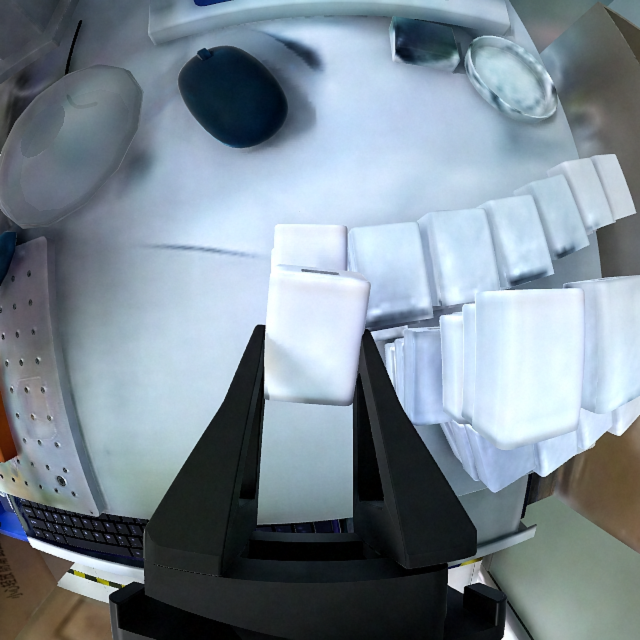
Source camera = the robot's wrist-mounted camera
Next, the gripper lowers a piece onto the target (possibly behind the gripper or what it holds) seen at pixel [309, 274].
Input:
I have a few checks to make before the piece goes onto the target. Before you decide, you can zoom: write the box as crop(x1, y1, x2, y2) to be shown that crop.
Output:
crop(110, 110, 480, 480)
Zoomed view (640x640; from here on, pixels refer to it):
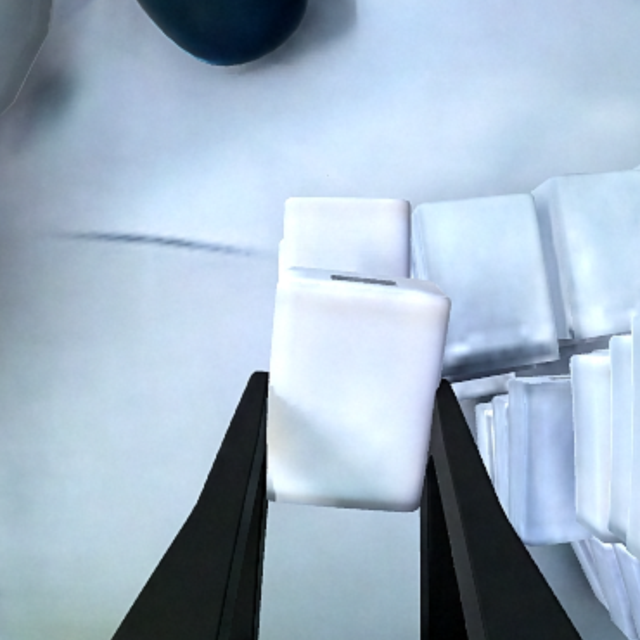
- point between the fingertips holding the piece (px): (349, 386)
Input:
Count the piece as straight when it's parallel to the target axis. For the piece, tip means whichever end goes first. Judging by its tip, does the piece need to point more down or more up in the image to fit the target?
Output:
down
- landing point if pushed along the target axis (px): (350, 366)
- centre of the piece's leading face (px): (350, 369)
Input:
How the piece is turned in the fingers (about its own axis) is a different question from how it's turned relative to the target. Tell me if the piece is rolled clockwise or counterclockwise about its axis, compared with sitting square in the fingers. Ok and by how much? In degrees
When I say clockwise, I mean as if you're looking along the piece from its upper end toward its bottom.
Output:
clockwise, 3°
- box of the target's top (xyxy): [283, 198, 407, 374]
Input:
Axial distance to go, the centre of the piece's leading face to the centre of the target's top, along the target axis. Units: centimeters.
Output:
Unclear from nearly end-on: roughly 1.1 to 2.6 cm. A side view would settle it.
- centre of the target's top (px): (344, 284)
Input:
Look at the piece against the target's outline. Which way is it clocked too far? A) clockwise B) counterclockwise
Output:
A
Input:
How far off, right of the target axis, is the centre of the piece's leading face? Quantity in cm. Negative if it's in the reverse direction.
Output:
0.1
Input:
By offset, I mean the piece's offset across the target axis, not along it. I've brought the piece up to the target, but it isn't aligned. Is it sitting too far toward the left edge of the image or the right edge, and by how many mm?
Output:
The right edge, 1 mm
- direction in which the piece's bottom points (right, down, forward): [-0.04, -0.32, 0.95]
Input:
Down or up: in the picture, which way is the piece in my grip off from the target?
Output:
down
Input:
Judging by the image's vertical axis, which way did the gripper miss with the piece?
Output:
Down
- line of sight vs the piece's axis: 19°
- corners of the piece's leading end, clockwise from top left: (287, 264), (434, 280), (406, 462), (274, 451)
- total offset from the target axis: 2.1 cm
